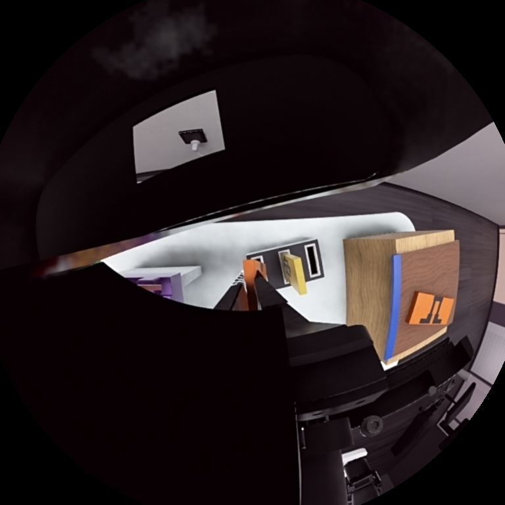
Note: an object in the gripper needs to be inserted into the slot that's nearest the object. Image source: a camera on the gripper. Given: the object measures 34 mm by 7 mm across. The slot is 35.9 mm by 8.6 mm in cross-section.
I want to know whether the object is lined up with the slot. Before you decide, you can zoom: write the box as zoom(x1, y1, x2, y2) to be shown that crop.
zoom(200, 240, 310, 350)
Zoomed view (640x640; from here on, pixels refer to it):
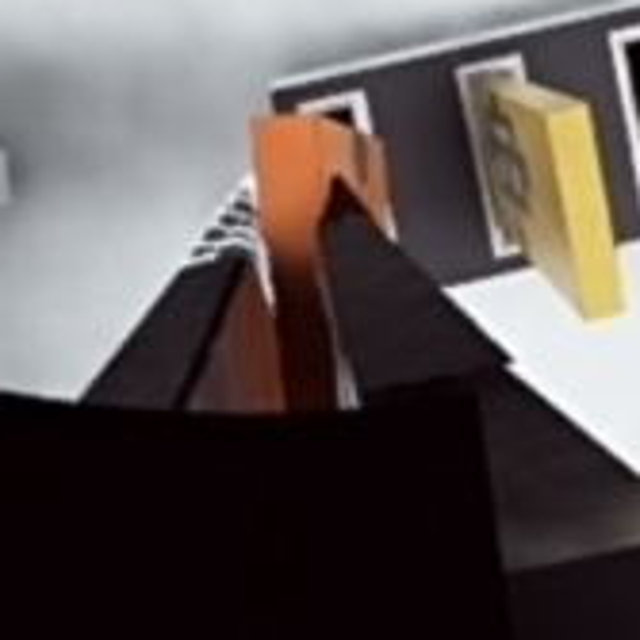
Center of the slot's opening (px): (351, 193)
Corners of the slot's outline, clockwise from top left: (307, 111), (356, 100), (394, 273), (346, 284)
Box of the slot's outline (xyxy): [307, 100, 394, 284]
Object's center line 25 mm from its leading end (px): (358, 240)
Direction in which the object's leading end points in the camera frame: [0.14, 0.09, 0.99]
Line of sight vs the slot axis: 10.1 degrees
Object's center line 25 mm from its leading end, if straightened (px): (380, 263)
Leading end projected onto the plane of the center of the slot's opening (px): (362, 204)
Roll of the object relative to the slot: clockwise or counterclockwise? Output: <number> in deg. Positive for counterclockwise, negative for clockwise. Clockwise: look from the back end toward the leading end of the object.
-7.4
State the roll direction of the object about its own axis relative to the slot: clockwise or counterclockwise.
Clockwise
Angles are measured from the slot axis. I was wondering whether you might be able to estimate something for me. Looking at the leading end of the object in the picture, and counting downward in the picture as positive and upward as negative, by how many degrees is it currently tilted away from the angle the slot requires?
+8.6°
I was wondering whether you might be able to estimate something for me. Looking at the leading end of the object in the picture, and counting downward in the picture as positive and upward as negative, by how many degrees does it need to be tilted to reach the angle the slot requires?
-8.6°
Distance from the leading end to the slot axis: 3.2 mm
